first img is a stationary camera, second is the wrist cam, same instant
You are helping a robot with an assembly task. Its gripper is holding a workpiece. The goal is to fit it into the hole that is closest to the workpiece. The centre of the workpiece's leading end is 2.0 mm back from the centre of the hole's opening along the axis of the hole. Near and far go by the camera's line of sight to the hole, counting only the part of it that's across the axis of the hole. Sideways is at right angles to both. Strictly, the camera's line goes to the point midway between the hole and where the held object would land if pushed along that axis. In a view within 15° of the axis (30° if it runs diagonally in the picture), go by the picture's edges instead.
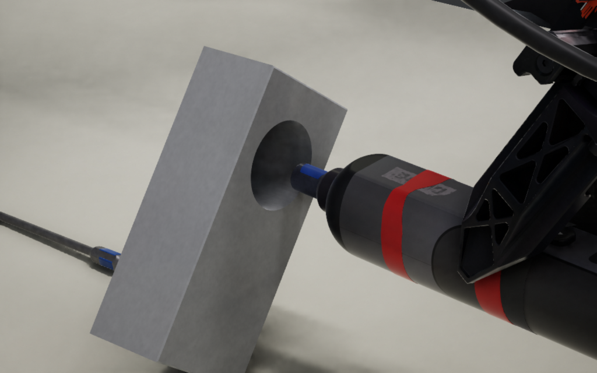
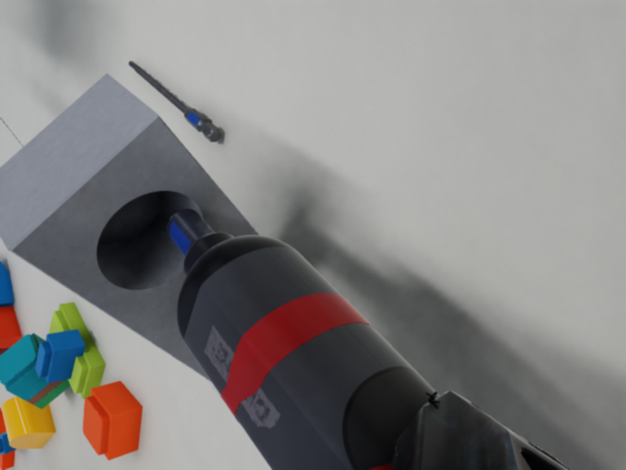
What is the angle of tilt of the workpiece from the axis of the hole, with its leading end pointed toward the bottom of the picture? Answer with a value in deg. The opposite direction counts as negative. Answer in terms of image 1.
-3
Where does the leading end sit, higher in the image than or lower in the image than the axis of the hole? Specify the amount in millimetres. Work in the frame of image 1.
lower, 1.6 mm
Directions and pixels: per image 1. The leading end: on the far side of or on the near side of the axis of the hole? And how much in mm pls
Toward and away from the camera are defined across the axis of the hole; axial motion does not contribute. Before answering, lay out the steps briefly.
Image 1: leading end at (300,176), hole at (281,165)
Image 2: leading end at (182,223), hole at (153,241)
Let g be the gap along the axis, d the offset away from image 1's camera, and s the offset downward in image 1
s ≈ 1.6 mm
In image 1 it looks 7.4 mm out along the axis: 0.79 g + 0.61 d = 7.4
In image 2 it looks 9.6 mm across the axis (right is positive): 0.98 d + 0.18 s = 9.6
Solving: g = 2.0 mm, d = 9.5 mm
Answer: far side, 9.5 mm
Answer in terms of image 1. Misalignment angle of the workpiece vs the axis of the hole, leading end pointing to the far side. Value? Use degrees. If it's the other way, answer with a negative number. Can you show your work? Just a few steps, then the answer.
If it were straight, the workpiece would be seen about 53° from end-on
It's seen about 49° from end-on
Its back end leans 53 - 49 = 4° to the near side, so its leading end points to the far side
Answer: 4
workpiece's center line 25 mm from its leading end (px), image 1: (350,197)
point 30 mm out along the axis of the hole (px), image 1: (348,187)
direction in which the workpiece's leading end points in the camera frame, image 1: [-0.70, -0.29, 0.65]
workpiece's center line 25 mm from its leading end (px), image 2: (226,275)
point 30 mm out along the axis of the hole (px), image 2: (205,300)
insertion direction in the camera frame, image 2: [-0.61, -0.49, 0.62]
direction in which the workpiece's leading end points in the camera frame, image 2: [-0.59, -0.56, 0.58]
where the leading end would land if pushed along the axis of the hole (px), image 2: (179,219)
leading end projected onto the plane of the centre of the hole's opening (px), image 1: (296,174)
